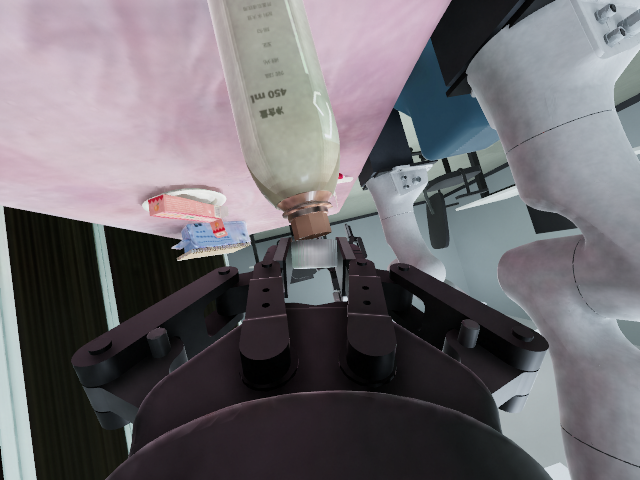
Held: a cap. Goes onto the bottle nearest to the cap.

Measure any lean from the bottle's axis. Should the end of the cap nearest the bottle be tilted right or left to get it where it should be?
left
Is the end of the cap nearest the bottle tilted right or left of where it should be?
right
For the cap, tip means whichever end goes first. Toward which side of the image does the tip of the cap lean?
Right
